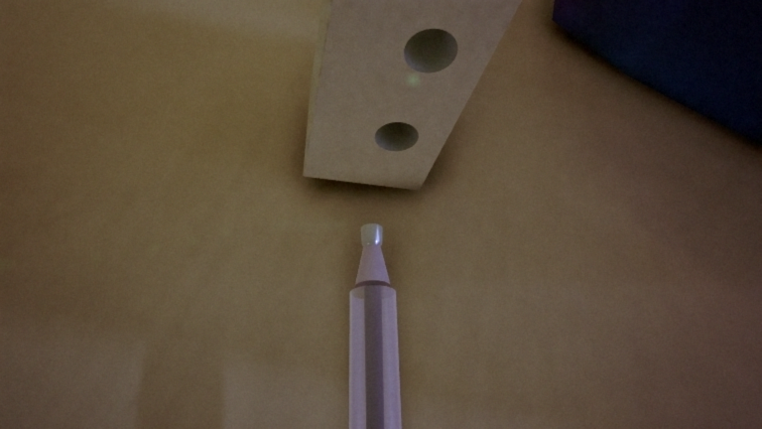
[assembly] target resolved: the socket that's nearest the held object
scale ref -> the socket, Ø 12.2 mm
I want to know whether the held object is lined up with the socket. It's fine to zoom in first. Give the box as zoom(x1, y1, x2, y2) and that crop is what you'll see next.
zoom(160, 39, 550, 429)
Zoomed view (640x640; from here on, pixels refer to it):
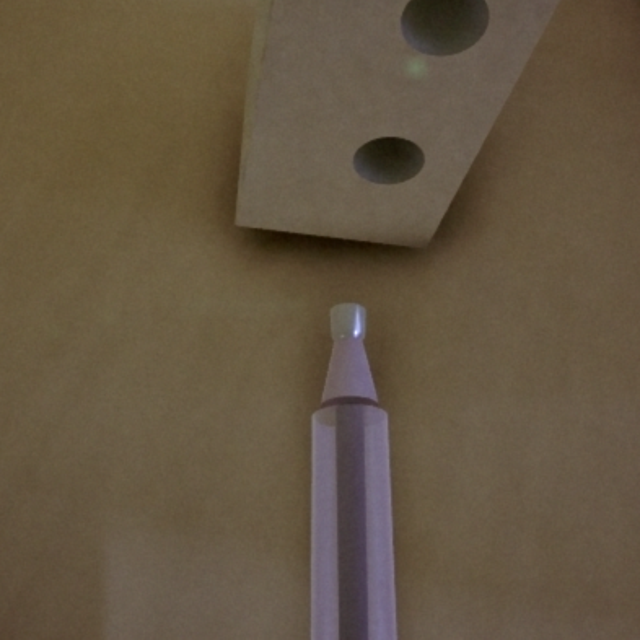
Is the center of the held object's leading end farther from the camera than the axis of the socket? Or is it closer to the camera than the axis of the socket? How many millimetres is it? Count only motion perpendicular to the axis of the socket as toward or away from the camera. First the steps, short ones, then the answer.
Leading end at (347, 311), socket at (388, 161)
Gap along the axis ≈ 30.3 mm
Pushed straight in, it lands at (346, 153)
Its miss has a component of 9.6 px closer to the camera
Scale that way ≈ 3.96 px/mm
Offset = 9.6 / 3.96 = 2.4 mm
So: closer, 2.4 mm
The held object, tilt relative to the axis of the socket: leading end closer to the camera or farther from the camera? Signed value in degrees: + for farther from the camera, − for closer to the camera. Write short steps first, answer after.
If it were straight, the held object would be seen about 60° from end-on
It's seen about 64° from end-on
Its back end leans 64 - 60 = 4° farther from the camera, so its leading end points closer to the camera
So: -4
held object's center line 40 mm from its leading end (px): (353, 606)
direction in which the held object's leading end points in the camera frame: [-0.03, -0.88, 0.47]
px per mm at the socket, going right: 5.9
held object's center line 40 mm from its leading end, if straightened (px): (350, 603)
